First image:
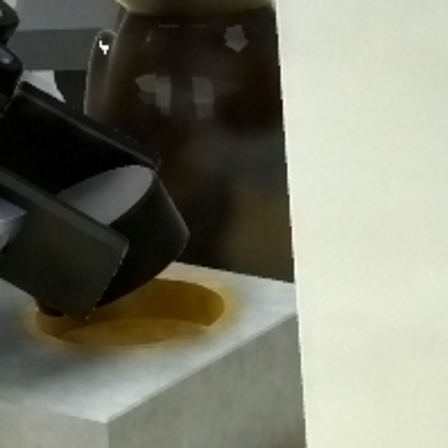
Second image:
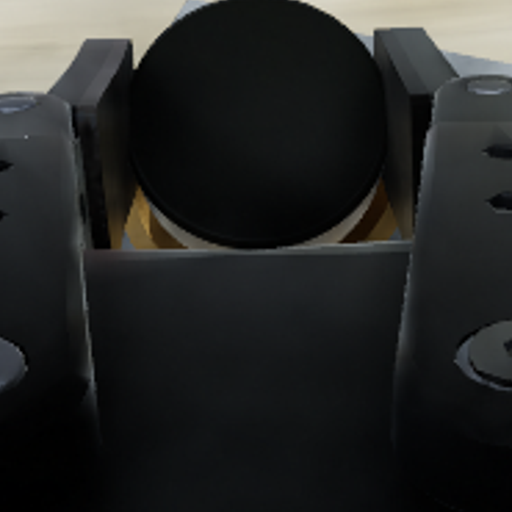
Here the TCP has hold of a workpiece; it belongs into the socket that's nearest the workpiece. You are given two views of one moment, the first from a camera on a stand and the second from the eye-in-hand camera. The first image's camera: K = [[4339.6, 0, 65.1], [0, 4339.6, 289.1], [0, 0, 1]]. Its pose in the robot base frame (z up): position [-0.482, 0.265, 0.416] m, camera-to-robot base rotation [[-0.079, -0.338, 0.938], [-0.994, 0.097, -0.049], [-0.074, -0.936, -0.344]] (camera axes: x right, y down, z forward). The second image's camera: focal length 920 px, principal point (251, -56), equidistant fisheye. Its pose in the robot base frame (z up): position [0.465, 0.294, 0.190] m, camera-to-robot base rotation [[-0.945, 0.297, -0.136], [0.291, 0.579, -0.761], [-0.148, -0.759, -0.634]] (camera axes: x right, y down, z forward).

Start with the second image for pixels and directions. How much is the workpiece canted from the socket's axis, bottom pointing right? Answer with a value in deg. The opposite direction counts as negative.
-2.6
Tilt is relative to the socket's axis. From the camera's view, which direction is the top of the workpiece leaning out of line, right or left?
Right
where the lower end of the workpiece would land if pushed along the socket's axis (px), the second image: (267, 184)
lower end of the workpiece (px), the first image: (113, 270)
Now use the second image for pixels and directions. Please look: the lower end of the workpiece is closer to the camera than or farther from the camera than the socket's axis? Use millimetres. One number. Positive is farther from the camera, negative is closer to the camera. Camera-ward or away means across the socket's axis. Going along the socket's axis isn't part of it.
-3.0
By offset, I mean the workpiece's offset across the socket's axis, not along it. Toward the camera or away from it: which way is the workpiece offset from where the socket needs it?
Toward
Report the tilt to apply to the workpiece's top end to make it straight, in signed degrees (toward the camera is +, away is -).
-22.5°
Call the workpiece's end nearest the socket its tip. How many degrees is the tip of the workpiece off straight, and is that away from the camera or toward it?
22.5°, away from the camera
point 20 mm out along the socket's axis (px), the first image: (123, 230)
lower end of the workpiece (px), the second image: (258, 146)
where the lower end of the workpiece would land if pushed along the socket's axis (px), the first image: (116, 312)
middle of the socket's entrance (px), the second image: (263, 170)
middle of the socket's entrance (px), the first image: (129, 311)
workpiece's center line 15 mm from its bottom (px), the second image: (257, 118)
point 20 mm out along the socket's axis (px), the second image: (245, 94)
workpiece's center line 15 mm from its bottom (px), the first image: (84, 215)
